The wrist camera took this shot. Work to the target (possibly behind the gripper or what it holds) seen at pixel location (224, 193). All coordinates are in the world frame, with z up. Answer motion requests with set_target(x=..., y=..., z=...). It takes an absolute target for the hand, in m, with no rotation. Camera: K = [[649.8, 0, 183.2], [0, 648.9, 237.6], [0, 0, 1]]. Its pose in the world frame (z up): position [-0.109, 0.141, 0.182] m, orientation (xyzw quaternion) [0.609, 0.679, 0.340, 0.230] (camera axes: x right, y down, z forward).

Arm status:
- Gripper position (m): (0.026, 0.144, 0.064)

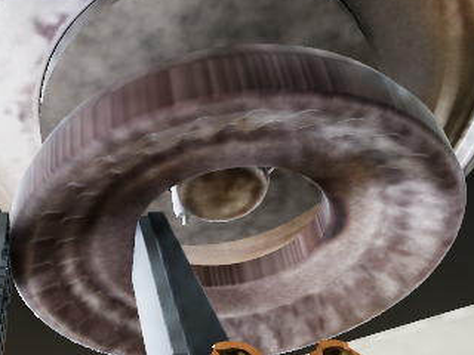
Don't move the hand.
set_target(x=0.026, y=0.144, z=0.064)
